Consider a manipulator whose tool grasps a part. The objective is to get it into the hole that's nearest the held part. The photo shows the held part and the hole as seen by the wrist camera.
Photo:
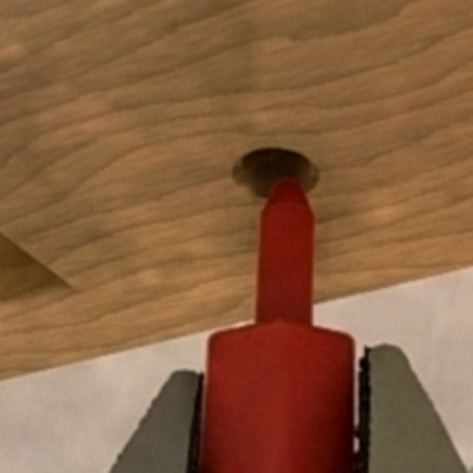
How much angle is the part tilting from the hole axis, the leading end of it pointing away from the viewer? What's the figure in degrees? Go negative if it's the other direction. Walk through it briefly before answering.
Leading end at (288, 182)
30 mm back along its center line: (280, 410)
If it were straight, that would be at (276, 398)
The difference has a component of 14.2 px away from the viewer
At about 3.8 px/mm, that's 14.2 / 3.8 = 3.7 mm
Its rear end leans asin(3.7 / 30) = 7° that way, so its leading end points toward the viewer
So: -7
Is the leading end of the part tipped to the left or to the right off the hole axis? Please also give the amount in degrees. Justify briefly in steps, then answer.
Leading end at (288, 182)
30 mm back along its center line: (280, 410)
If it were straight, that would be at (276, 398)
The difference has a component of 4.8 px to the right
At about 8.84 px/mm, that's 4.8 / 8.84 = 0.5 mm
Its rear end leans asin(0.5 / 30) = 1° that way, so its leading end points to the left
So: 1° left
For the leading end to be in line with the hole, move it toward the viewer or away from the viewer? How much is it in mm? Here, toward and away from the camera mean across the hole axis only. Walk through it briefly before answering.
Leading end at (288, 182), hole at (275, 174)
Gap along the axis ≈ 1.2 mm
Pushed straight in, it lands at (289, 175)
Its miss has a component of 0.1 px away from the viewer
Scale that way ≈ 4.72 px/mm
Offset = 0.1 / 4.72 = 0.0 mm
So: 0.0 mm
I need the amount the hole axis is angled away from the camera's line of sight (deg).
53
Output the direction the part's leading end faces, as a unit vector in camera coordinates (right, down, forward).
[-0.01, -0.90, 0.44]
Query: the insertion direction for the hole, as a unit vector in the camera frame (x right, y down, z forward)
[0.00, -0.84, 0.55]
